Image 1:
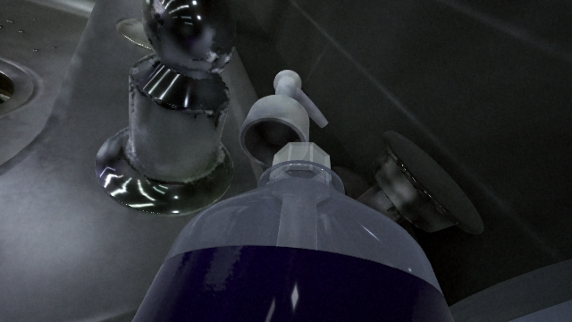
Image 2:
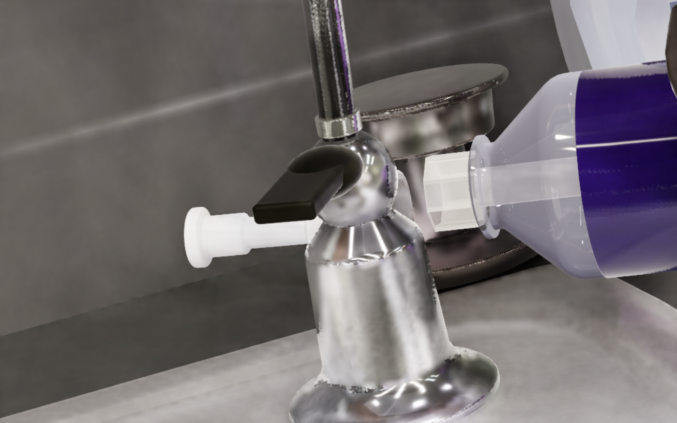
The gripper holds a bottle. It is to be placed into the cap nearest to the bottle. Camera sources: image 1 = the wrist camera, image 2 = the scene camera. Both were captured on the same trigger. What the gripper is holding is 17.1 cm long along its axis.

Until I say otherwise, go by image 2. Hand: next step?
Tilt the bottle's rear end 3° toward the bottom of the picture, pivoting on its leading end. Move the bottle 6.1 mm toward the bottom of the picture and 8.6 mm toward the viewer. Then push it straight in.
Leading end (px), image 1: [301, 163]
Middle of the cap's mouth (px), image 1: [273, 145]
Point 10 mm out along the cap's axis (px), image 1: [267, 166]
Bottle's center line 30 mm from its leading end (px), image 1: [295, 258]
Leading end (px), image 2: [433, 193]
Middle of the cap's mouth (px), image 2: [402, 221]
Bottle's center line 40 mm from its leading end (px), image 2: [603, 174]
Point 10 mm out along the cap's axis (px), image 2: [444, 219]
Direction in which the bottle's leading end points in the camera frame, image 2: [-0.95, 0.11, 0.28]
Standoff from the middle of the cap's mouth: 5.9 mm
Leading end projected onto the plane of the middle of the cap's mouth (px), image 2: [409, 195]
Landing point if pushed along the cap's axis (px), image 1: [302, 151]
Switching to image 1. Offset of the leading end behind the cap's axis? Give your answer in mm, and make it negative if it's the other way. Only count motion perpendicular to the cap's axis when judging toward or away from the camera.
+0.6
